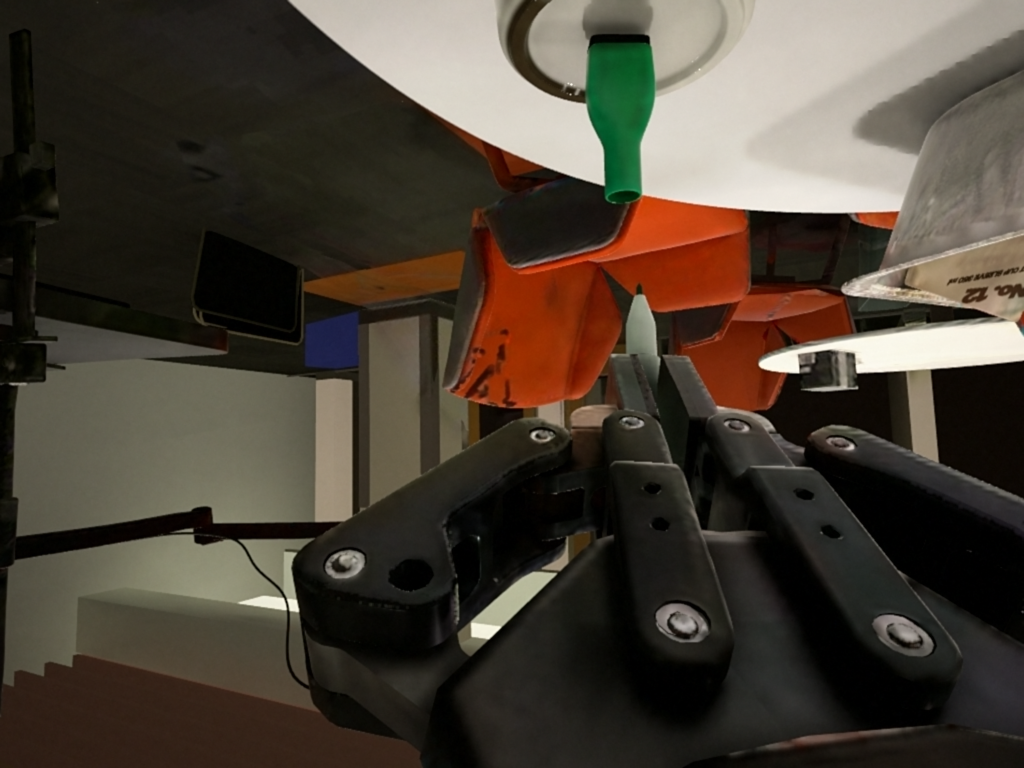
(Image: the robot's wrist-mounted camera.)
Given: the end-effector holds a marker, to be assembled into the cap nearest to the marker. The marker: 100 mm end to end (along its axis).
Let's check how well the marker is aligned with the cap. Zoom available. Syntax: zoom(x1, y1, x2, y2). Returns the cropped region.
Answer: zoom(490, 90, 760, 360)
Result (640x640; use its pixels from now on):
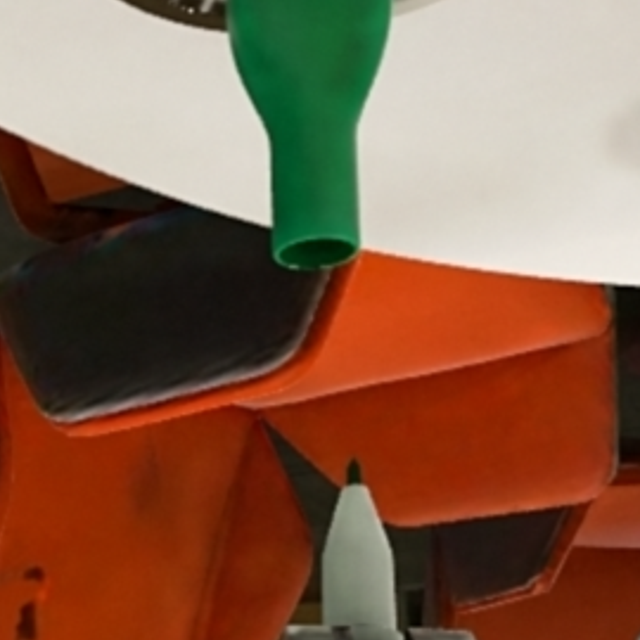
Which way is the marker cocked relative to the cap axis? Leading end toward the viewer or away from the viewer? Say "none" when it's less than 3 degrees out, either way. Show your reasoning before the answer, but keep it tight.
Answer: If it were straight, the marker would be seen about 76° from end-on
It's seen about 62° from end-on
Its tail end leans 76 - 62 = 14° toward the viewer, so its leading end points away from the viewer
So: away
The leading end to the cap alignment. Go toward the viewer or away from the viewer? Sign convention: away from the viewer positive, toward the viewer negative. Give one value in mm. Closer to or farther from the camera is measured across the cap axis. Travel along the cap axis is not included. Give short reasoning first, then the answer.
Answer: Leading end at (353, 453), cap at (316, 253)
Gap along the axis ≈ 24.1 mm
Pushed straight in, it lands at (346, 266)
Its miss has a component of 16.2 px away from the viewer
Scale that way ≈ 3.02 px/mm
Offset = 16.2 / 3.02 = 5.4 mm
So: -5.4
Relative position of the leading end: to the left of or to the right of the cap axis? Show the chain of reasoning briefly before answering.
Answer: Leading end at (353, 453), cap at (316, 253)
Gap along the axis ≈ 24.1 mm
Pushed straight in, it lands at (346, 266)
Its miss has a component of 29.3 px to the right
Scale that way ≈ 8.19 px/mm
Offset = 29.3 / 8.19 = 3.6 mm
So: right
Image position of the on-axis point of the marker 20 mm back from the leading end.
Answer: (358, 602)
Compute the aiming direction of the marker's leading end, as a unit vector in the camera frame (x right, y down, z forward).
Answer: [0.03, -0.95, 0.32]
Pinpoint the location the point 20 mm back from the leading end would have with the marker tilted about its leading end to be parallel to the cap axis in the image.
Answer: (358, 612)
